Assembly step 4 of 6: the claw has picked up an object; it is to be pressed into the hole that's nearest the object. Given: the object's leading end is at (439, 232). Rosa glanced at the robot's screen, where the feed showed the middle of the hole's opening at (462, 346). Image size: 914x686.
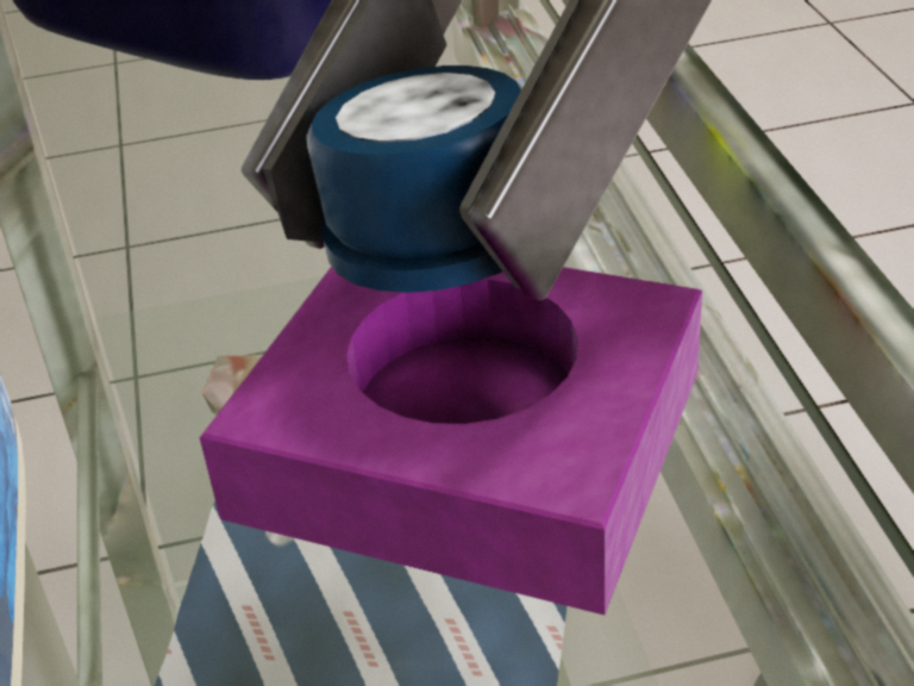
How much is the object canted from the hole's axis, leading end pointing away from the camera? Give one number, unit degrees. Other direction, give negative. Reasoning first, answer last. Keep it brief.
Leading end at (439, 232)
20 mm back along its center line: (420, 132)
If it were straight, that would be at (430, 136)
The difference has a component of 6.0 px further from the camera
At about 2.85 px/mm, that's 6.0 / 2.85 = 2.1 mm
Its back end leans asin(2.1 / 20) = 6° that way, so its leading end points nearer to the camera
So: -6

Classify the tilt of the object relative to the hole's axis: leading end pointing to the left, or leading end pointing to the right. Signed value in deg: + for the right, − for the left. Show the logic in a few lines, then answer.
Leading end at (439, 232)
20 mm back along its center line: (420, 132)
If it were straight, that would be at (430, 136)
The difference has a component of 9.9 px to the left
At about 5.74 px/mm, that's 9.9 / 5.74 = 1.7 mm
Its back end leans asin(1.7 / 20) = 5° that way, so its leading end points to the right
So: 5

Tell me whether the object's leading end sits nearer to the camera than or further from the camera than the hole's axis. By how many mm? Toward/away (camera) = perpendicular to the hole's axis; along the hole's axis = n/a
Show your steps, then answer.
Leading end at (439, 232), hole at (462, 346)
Gap along the axis ≈ 23.1 mm
Pushed straight in, it lands at (448, 331)
Its miss has a component of 15.8 px further from the camera
Scale that way ≈ 3.21 px/mm
Offset = 15.8 / 3.21 = 4.9 mm
So: 4.9 mm further

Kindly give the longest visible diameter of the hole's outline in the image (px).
232

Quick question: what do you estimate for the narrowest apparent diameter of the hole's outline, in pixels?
144

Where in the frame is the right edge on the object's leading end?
(553, 213)

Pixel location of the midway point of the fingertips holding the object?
(390, 231)

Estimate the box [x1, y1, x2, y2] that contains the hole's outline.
[346, 279, 578, 423]

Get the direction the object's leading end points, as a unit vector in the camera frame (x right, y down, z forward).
[0.16, 0.83, 0.53]

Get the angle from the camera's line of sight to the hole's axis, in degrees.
52

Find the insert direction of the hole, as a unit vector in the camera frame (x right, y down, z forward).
[0.07, 0.78, 0.62]
